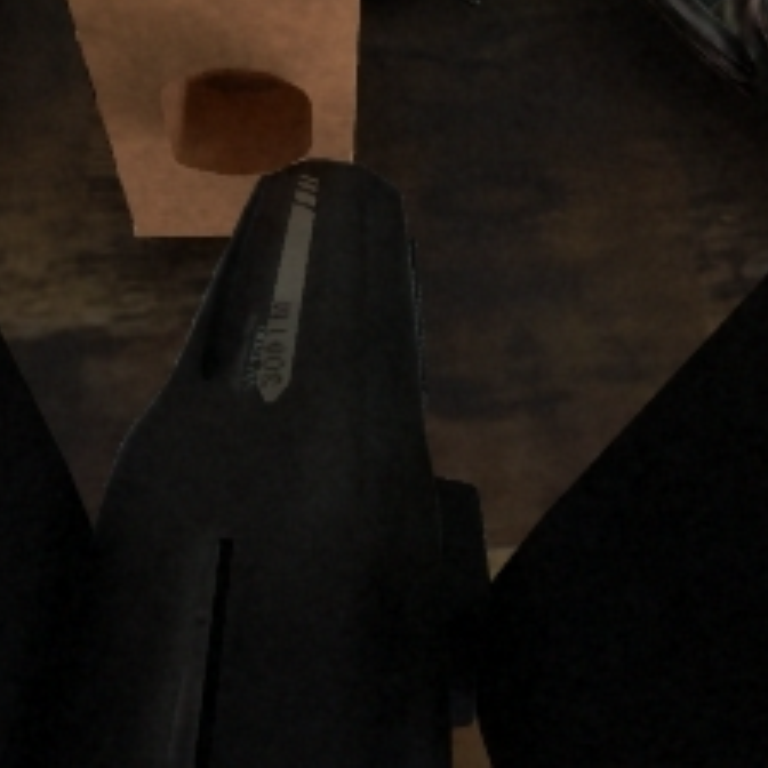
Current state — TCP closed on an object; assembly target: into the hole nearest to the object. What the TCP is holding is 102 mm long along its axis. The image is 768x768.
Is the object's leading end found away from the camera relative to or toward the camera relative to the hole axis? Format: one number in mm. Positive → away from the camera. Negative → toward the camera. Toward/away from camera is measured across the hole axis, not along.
-1.4

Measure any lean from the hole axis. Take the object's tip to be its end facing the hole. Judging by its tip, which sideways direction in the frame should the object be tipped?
Left

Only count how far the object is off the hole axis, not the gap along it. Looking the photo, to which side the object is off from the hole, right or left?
Right

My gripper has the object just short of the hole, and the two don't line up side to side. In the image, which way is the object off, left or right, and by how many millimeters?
Right, 17.2 mm

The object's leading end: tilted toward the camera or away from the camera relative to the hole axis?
away
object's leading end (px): (325, 222)
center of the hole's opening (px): (233, 125)
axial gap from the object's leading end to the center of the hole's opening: 24.6 mm
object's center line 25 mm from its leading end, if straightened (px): (330, 353)
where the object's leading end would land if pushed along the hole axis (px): (321, 121)
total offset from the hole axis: 17.2 mm
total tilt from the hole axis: 22 deg
